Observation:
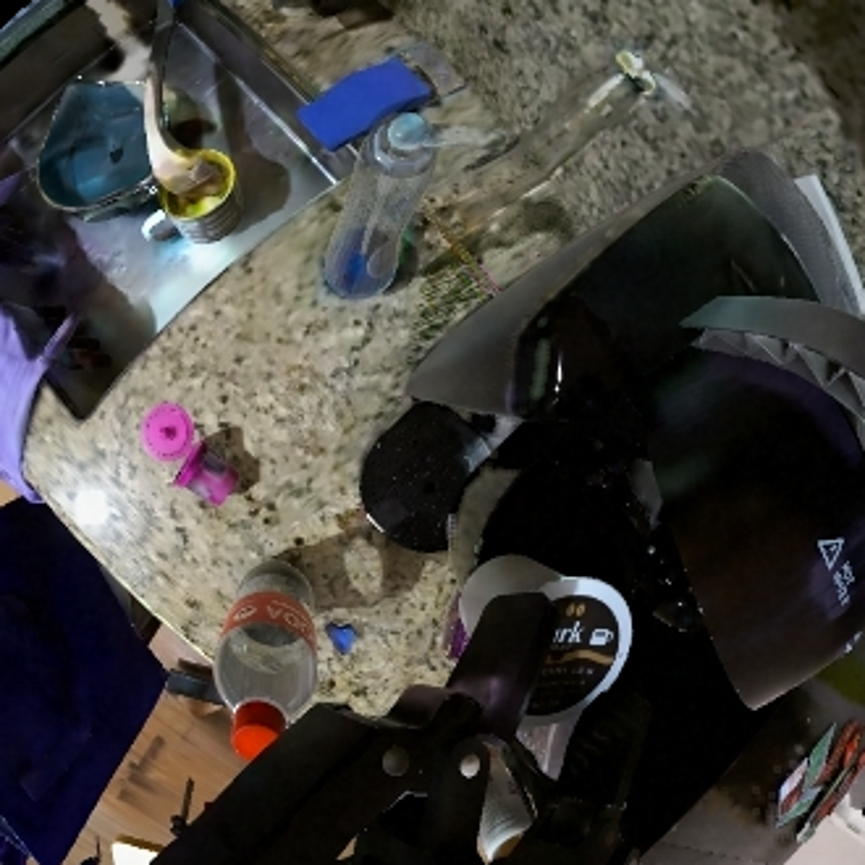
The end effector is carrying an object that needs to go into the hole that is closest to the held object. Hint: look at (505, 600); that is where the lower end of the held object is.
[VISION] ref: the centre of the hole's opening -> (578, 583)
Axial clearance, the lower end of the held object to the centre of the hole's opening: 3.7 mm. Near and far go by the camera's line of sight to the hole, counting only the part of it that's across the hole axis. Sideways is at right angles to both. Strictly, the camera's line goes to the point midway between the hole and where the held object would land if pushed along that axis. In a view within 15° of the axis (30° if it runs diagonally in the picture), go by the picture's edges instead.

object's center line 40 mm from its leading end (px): (556, 653)
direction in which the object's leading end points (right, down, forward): [-0.34, -0.22, 0.91]
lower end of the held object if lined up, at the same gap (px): (583, 586)
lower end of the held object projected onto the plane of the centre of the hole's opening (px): (501, 596)
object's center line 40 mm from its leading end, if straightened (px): (557, 650)

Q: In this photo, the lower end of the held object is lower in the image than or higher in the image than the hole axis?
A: lower

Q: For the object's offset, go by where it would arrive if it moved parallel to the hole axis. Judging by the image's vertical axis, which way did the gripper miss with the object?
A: Down

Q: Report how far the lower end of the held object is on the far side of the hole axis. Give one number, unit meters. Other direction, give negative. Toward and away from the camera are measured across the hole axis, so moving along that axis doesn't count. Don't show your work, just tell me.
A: -0.0249
